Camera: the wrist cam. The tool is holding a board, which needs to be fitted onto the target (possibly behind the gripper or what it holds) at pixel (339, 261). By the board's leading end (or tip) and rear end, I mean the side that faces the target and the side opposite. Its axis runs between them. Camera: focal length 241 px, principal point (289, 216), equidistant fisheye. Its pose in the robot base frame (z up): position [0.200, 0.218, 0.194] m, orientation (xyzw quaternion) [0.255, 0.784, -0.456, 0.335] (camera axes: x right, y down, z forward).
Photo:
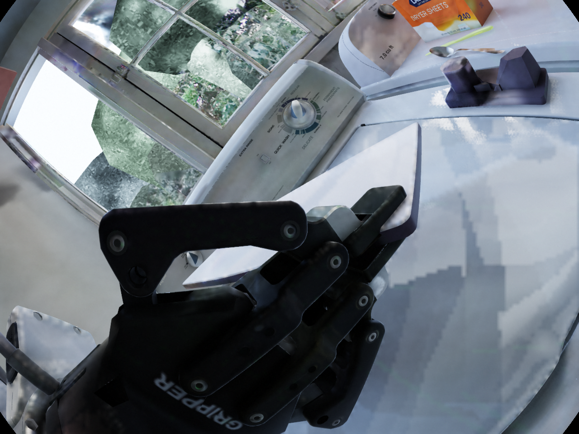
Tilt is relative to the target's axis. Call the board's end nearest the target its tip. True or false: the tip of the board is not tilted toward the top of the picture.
True
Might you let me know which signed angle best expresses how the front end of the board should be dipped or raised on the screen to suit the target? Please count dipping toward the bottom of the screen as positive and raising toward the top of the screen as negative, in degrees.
-16°
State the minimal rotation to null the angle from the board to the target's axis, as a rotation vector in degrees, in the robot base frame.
[-13, 12, 0]
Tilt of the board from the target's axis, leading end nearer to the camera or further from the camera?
nearer
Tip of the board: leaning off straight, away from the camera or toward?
Toward
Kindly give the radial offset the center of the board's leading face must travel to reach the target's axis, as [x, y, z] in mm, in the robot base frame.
[-0.6, -0.7, 0.0]
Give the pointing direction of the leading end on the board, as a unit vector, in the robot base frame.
[0.21, 0.22, -0.95]
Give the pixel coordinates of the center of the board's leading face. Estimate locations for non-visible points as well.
(282, 222)
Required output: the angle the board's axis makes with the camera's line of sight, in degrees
78
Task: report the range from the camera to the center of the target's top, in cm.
26.5 cm
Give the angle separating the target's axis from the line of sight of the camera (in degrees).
53
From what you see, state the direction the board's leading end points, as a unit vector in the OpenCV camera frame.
[0.60, 0.77, 0.21]
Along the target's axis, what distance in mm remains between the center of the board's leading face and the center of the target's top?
80.2 mm
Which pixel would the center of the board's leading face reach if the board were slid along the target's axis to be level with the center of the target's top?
(339, 261)
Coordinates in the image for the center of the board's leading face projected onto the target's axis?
(283, 221)
